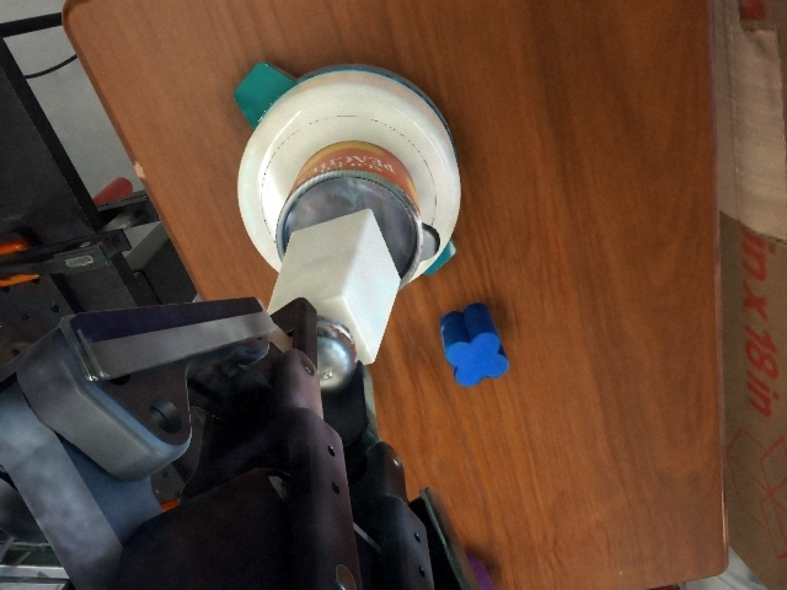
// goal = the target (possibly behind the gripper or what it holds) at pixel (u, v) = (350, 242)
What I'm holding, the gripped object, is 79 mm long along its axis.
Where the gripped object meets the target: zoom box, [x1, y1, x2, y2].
[220, 80, 530, 390]
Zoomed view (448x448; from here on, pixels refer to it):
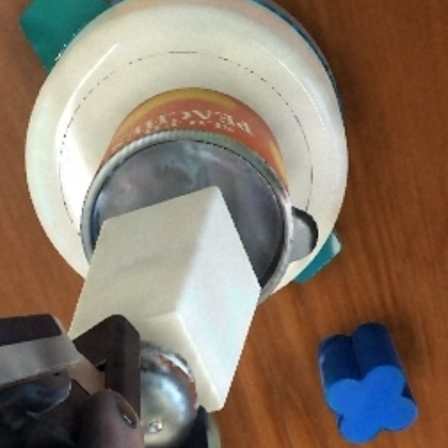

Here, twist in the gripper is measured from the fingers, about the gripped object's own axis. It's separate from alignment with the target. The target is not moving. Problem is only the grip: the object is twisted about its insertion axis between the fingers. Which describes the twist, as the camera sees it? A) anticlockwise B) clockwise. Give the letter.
B

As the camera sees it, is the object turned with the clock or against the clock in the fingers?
with

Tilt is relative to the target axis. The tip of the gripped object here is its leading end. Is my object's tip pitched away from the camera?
No.

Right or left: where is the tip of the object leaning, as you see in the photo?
right
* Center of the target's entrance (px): [188, 235]
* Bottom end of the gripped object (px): [183, 255]
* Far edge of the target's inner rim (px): [177, 319]
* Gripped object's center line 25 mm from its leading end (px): [170, 300]
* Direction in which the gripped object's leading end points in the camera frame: [0.07, -0.53, 0.85]
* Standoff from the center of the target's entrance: 15 mm
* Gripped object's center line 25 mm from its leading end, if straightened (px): [178, 294]
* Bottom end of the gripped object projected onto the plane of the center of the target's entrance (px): [186, 234]
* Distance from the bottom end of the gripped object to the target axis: 1 mm
